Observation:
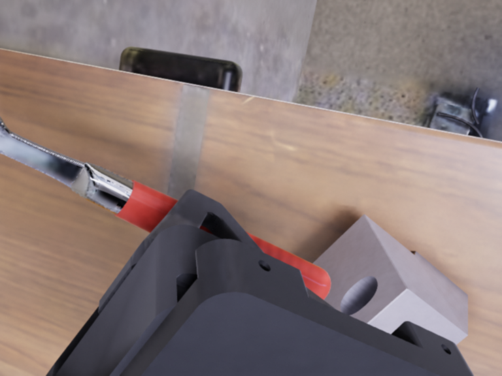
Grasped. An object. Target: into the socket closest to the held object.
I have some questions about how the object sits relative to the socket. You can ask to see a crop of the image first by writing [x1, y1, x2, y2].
[290, 236, 430, 376]
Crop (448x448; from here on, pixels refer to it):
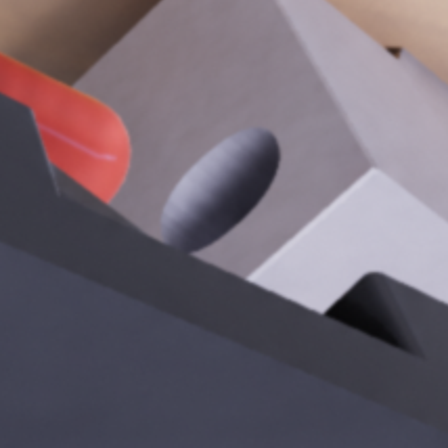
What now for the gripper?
Tilt the object's rear end 7.8 deg up in the image and 3.6 deg farther from the camera, pivoting on its leading end. Shift the object 7.6 mm up in the image and 4.3 mm farther from the camera. Then guide it straight in.
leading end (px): (104, 183)
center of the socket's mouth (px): (218, 190)
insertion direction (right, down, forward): [0.74, 0.56, 0.36]
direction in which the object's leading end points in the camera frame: [0.79, 0.44, 0.42]
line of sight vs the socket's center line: 53.6 deg
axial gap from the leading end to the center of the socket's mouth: 17.4 mm
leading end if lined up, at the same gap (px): (124, 120)
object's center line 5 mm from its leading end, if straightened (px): (75, 162)
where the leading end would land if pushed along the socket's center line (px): (201, 252)
